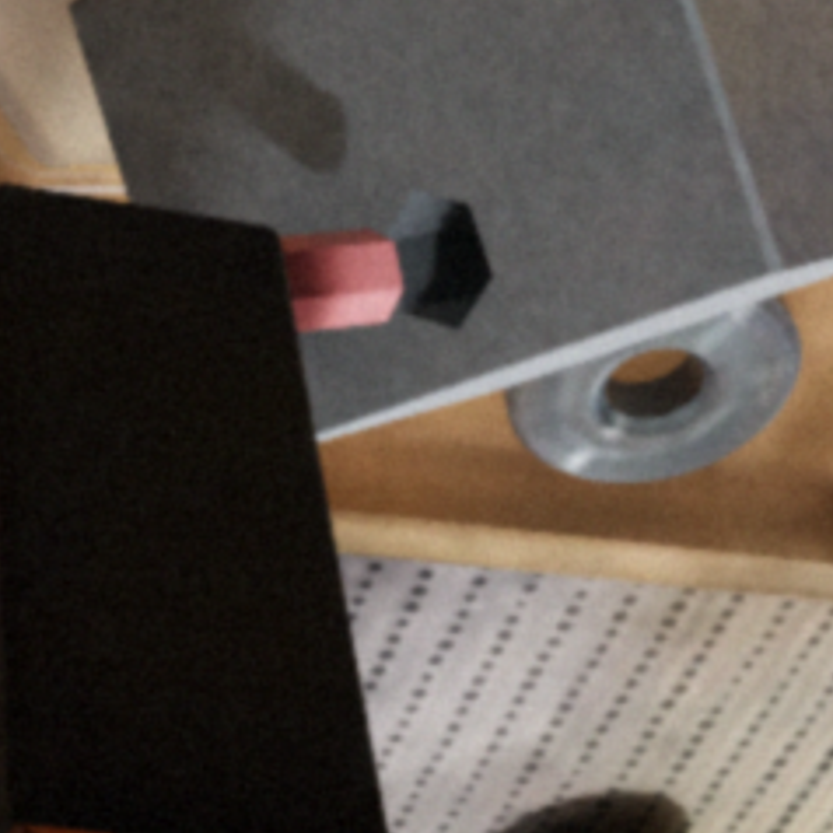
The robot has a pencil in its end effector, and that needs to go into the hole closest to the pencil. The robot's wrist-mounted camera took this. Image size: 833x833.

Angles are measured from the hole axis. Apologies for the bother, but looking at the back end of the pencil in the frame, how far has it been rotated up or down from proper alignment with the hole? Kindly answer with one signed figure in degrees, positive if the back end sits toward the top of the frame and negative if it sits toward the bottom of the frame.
+6°

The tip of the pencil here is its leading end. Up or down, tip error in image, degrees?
Down 6°

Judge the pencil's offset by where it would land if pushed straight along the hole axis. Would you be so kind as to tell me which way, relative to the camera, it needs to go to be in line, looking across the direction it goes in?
Away from the camera

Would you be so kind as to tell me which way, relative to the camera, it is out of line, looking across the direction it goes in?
Toward the camera

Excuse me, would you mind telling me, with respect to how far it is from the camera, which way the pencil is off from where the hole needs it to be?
Too near the camera

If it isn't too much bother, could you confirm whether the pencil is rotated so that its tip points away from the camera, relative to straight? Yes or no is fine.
No

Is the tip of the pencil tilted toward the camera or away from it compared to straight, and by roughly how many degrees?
Toward the camera, 10°

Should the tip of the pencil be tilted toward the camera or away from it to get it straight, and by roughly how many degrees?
Away from the camera, 10°
